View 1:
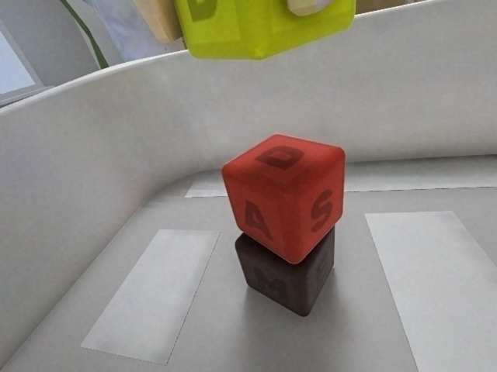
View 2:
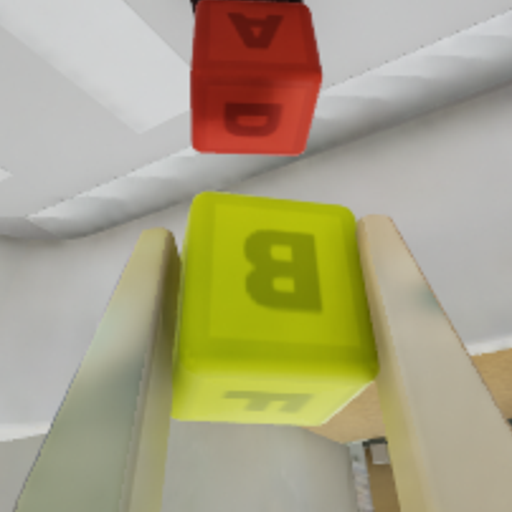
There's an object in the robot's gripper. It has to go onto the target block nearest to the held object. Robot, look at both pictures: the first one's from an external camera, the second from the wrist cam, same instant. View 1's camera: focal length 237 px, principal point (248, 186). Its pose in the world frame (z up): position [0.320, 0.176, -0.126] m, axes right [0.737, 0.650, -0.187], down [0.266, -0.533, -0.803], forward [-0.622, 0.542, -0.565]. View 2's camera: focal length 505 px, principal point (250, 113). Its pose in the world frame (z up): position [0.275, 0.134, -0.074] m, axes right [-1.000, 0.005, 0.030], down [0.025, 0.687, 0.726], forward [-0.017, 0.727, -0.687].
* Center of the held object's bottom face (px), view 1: (266, 46)
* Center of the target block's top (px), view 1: (280, 155)
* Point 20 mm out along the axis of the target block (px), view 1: (273, 99)
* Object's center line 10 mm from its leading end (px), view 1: (261, 2)
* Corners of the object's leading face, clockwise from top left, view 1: (190, 61), (271, 36), (355, 29), (259, 63)
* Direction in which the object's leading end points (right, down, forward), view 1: [0.18, 0.79, 0.59]
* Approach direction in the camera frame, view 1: [0.19, 0.80, 0.57]
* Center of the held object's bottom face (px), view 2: (260, 234)
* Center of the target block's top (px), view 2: (253, 120)
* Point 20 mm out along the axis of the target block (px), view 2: (255, 180)
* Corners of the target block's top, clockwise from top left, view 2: (193, 74), (322, 79), (302, 158), (193, 155)
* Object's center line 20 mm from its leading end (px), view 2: (262, 323)
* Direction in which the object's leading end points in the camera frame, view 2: [-0.01, -0.72, 0.70]
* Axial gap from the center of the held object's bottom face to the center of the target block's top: 35 mm
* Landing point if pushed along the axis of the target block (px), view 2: (254, 122)
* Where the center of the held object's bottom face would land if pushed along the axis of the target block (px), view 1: (280, 154)
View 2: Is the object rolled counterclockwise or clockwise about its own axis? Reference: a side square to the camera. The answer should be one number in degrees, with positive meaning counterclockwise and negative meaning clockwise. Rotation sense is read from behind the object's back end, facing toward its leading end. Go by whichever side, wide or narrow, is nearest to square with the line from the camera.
-13
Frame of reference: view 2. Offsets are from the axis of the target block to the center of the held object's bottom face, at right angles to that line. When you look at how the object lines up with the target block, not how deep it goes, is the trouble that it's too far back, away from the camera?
Yes
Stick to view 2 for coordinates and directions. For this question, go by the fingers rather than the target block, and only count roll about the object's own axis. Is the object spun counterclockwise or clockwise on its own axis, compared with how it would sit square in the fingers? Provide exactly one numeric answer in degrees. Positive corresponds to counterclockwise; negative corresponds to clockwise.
-16
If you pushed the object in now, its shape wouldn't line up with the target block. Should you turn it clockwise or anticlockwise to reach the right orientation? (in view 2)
Turn it anticlockwise.
